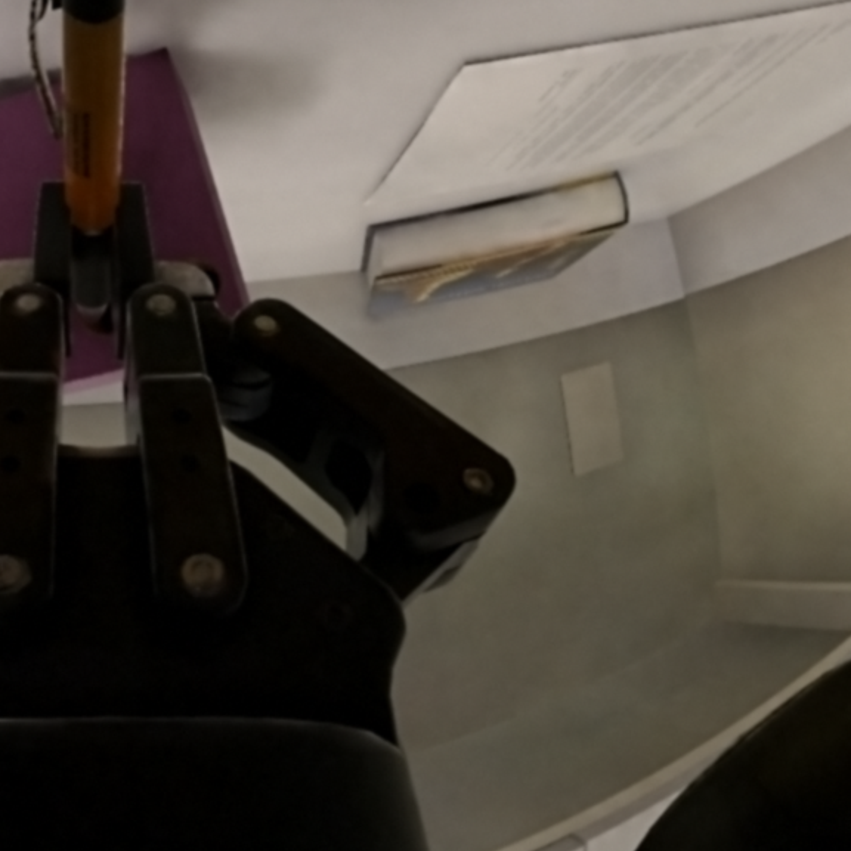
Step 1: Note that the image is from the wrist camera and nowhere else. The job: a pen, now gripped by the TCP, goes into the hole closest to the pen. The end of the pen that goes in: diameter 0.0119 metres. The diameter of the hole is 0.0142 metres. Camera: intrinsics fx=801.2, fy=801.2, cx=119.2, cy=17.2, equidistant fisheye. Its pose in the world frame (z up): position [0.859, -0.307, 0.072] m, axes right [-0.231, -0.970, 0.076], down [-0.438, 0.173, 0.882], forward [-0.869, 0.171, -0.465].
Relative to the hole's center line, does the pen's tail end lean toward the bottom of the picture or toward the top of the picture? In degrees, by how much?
up, 25 degrees

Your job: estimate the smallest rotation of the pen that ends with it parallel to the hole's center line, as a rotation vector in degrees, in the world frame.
[0, -21, 16]

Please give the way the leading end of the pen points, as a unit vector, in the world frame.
[-0.90, 0.27, 0.35]

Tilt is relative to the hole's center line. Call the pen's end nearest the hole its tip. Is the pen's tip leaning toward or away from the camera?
It's leaning away from the camera.

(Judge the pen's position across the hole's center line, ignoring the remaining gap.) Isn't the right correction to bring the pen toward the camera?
Yes

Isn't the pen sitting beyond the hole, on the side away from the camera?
Yes
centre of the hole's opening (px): (103, 309)
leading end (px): (91, 318)
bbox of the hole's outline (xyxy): [79, 284, 128, 333]
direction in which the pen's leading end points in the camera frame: [-0.03, 0.75, 0.66]
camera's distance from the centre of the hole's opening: 23.0 cm
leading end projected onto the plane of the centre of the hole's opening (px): (95, 319)
